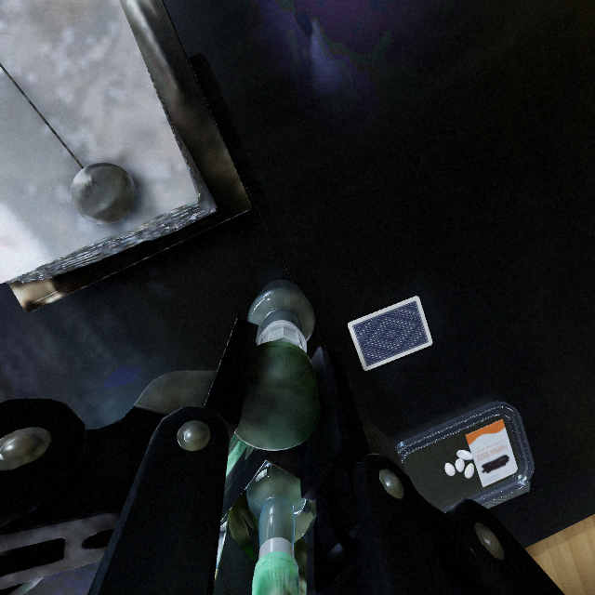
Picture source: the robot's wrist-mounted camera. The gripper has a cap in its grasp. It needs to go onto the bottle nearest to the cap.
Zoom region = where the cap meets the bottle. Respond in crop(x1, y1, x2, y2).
crop(220, 270, 390, 440)
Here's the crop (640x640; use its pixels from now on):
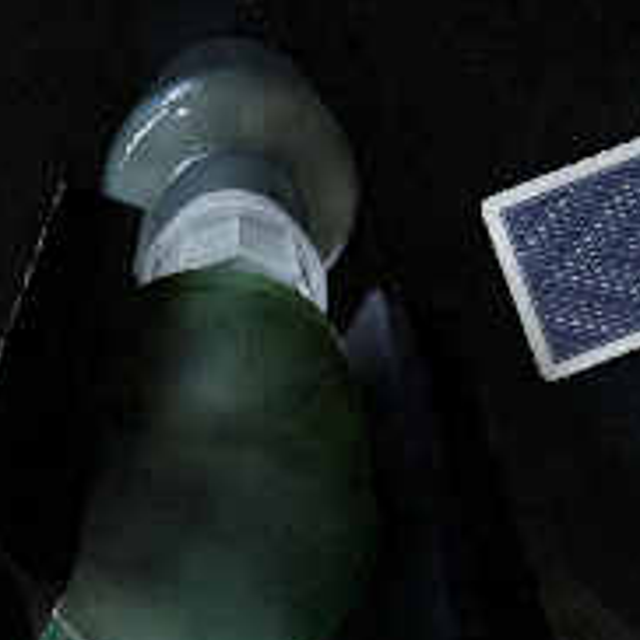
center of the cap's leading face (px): (214, 383)
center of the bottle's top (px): (233, 328)
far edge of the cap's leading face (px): (214, 490)
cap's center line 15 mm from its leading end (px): (209, 510)
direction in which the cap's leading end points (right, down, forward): [-0.05, -0.36, 0.93]
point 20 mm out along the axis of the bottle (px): (234, 409)
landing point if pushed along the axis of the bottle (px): (217, 300)
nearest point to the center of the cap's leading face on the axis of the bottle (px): (234, 418)
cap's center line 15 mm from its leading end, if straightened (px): (211, 472)
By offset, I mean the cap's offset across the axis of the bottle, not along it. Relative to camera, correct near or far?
Far
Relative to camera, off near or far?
Near
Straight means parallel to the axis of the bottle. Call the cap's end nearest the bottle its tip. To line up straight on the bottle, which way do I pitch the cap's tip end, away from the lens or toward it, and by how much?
Away from the lens, 13°
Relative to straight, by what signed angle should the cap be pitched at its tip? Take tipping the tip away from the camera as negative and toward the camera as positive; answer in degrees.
-13°
